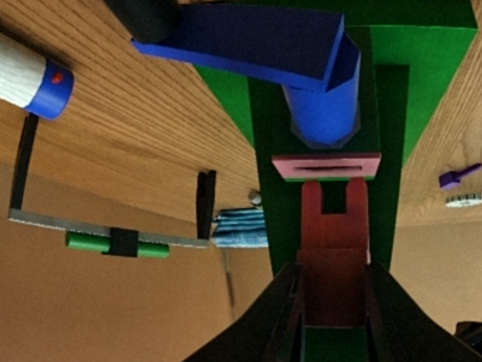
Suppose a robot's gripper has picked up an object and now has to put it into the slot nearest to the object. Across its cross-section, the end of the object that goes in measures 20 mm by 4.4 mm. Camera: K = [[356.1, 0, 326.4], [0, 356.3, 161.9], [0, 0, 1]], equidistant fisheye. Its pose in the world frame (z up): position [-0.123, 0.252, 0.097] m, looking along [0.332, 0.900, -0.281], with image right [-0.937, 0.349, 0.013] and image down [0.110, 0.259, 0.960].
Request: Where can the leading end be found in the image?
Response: (334, 179)

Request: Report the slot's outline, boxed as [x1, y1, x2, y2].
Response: [293, 166, 360, 172]

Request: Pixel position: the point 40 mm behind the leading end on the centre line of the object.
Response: (335, 308)

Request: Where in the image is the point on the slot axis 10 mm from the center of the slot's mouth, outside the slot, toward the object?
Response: (327, 200)

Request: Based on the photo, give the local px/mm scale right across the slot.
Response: 3.2

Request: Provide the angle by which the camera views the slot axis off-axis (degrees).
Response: 75°

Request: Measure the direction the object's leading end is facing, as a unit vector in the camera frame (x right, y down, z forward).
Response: [0.00, -0.93, 0.36]

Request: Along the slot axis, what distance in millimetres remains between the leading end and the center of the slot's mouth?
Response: 3.2 mm

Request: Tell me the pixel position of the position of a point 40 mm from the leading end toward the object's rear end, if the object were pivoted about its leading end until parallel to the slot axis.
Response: (336, 307)

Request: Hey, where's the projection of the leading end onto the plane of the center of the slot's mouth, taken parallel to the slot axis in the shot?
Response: (334, 169)

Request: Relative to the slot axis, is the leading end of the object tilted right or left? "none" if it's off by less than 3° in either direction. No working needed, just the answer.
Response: none

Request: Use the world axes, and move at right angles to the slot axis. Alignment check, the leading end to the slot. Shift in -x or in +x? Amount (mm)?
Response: +x, 1.9 mm

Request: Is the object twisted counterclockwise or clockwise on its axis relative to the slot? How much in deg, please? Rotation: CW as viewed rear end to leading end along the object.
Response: counterclockwise, 7°

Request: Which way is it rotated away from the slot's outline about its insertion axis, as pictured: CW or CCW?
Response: CCW

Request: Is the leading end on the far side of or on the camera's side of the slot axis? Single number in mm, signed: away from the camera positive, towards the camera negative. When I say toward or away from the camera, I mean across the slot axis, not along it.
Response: +0.3

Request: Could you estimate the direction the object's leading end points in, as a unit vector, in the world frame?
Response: [0.02, 0.08, -1.00]

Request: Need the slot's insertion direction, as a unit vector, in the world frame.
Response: [0.00, 0.00, -1.00]

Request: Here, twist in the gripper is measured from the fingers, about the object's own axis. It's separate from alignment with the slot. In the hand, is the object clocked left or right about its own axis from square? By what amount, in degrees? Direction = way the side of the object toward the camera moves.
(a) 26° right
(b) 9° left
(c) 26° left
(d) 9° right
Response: b

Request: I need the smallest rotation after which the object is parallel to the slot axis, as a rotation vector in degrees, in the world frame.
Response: [-5, 1, 0]

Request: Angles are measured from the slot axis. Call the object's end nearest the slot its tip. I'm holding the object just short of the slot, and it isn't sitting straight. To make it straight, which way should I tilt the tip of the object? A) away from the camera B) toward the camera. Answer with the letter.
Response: B

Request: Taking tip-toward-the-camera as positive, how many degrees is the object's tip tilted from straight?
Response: -5 degrees
